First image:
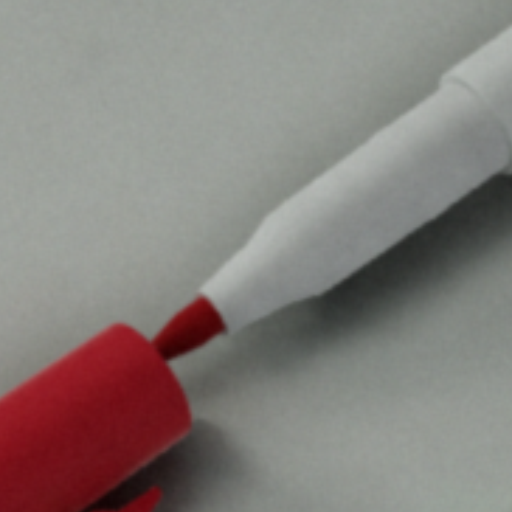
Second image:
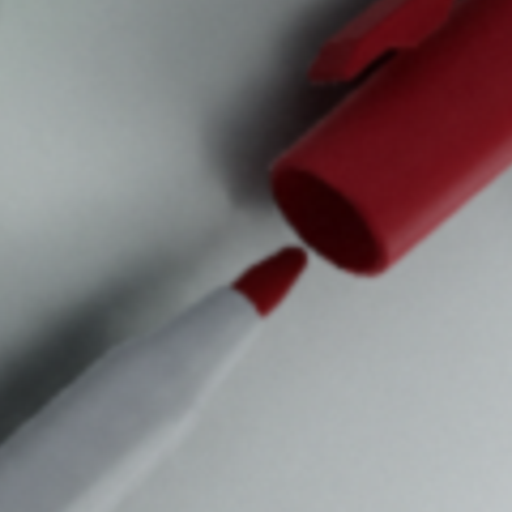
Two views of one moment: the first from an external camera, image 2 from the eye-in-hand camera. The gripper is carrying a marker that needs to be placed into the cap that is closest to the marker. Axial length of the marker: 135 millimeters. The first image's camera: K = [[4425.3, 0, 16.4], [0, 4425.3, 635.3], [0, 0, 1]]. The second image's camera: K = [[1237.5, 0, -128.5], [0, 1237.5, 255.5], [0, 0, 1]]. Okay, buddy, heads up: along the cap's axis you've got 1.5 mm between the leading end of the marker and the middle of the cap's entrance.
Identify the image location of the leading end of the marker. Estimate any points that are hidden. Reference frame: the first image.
(148, 358)
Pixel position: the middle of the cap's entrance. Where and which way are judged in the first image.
(152, 377)
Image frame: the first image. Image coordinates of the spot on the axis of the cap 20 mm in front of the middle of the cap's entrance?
(341, 247)
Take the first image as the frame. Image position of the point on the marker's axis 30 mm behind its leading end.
(429, 158)
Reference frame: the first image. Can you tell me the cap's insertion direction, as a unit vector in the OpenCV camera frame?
[-0.79, 0.55, -0.27]
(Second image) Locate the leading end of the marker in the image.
(302, 250)
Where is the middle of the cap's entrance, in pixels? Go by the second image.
(324, 220)
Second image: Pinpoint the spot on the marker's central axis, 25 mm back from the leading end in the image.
(56, 477)
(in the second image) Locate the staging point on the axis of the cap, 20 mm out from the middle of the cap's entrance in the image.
(117, 398)
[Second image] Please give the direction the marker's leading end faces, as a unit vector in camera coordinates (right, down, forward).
[0.75, -0.63, 0.19]
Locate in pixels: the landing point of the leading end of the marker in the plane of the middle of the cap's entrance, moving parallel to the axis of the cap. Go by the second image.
(317, 237)
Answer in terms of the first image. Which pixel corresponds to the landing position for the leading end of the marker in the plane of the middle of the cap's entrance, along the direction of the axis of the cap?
(134, 368)
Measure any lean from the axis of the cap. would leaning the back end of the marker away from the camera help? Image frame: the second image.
yes
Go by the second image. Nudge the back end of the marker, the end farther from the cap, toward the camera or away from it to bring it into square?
Away from it
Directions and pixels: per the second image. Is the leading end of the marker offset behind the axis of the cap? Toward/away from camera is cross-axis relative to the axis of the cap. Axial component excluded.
Yes
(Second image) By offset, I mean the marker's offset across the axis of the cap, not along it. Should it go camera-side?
Yes.
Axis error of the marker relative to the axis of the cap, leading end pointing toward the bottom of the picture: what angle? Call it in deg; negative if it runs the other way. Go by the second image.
-2
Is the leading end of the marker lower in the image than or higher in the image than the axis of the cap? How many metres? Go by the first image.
Higher, 0.0014 m
